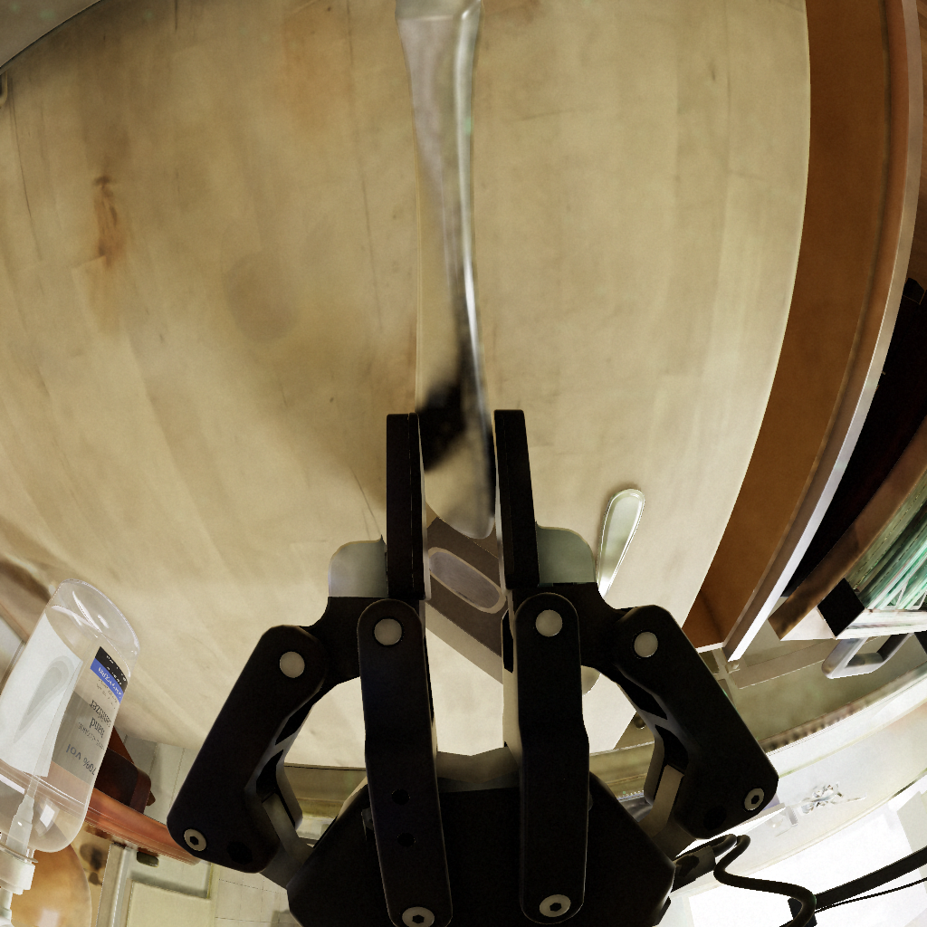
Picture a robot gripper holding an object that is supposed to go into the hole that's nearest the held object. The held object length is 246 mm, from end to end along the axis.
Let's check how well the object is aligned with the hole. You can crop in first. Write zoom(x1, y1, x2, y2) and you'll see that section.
zoom(230, 350, 610, 730)
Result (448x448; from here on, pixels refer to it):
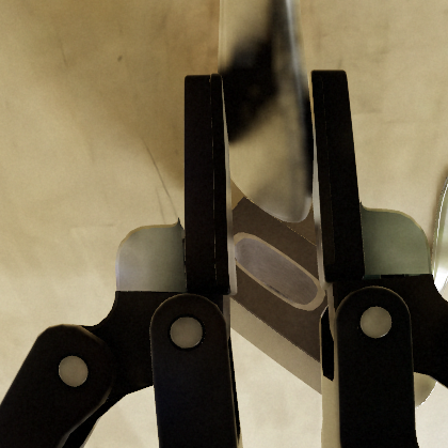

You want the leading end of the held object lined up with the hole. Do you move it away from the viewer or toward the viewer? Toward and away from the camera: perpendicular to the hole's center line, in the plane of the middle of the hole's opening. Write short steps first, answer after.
Leading end at (268, 204), hole at (274, 270)
Gap along the axis ≈ 29.6 mm
Pushed straight in, it lands at (273, 251)
Its miss has a component of 18.9 px away from the viewer
Scale that way ≈ 3.27 px/mm
Offset = 18.9 / 3.27 = 5.8 mm
So: Toward

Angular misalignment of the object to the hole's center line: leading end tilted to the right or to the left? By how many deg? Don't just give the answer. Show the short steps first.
Leading end at (268, 204)
50 mm back along its center line: (260, 61)
If it were straight, that would be at (254, 62)
The difference has a component of 5.9 px to the right
At about 6.15 px/mm, that's 5.9 / 6.15 = 1.0 mm
Its rear end leans asin(1.0 / 50) = 1° that way, so its leading end points to the left
So: 1° left
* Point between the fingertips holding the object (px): (265, 94)
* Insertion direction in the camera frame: [0.04, 0.57, 0.82]
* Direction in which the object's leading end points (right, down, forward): [0.02, 0.57, 0.82]
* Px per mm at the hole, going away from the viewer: 3.3
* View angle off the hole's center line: 20°
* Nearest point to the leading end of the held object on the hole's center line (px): (269, 226)
